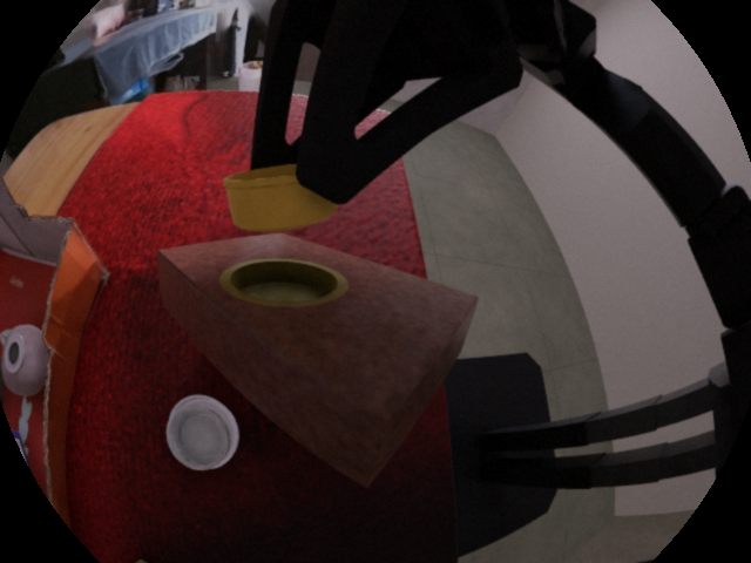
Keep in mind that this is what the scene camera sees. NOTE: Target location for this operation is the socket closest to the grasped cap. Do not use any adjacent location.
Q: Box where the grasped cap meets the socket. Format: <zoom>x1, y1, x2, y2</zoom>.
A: <zoom>160, 160, 390, 390</zoom>
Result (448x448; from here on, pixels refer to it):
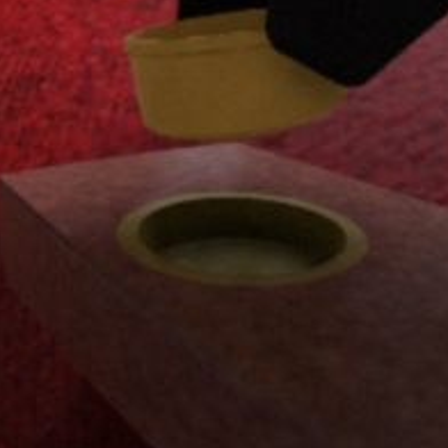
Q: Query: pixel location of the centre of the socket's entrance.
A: (242, 229)
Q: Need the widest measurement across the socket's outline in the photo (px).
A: 210
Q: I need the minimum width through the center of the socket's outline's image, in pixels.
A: 77
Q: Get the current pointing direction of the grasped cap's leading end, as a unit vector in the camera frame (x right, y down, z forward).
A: [-0.01, 0.86, 0.50]
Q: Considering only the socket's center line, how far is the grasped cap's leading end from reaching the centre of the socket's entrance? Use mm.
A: 18.1 mm
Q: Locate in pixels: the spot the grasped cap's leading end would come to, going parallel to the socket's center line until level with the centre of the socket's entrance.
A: (235, 225)
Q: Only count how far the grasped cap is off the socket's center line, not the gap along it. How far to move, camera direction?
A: 1.6 mm toward the camera.
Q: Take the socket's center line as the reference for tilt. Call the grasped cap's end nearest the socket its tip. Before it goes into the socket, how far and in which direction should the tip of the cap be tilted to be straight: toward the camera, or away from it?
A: 8° toward the camera
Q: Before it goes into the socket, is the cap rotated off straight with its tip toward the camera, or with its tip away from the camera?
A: It's rotated with its tip away from the camera.
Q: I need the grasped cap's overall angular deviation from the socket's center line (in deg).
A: 14
